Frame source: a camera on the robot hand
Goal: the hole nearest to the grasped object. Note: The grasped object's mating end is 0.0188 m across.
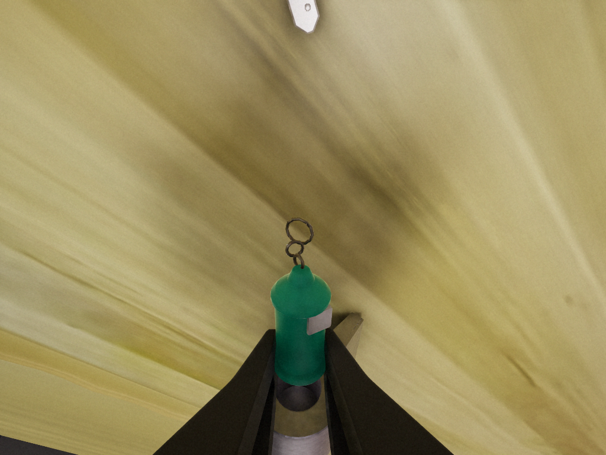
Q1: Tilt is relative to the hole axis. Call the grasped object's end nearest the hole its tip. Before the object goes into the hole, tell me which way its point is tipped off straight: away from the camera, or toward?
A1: Toward
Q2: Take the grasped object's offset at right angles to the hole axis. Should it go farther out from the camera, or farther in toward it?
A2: Farther out from the camera, 9 mm.
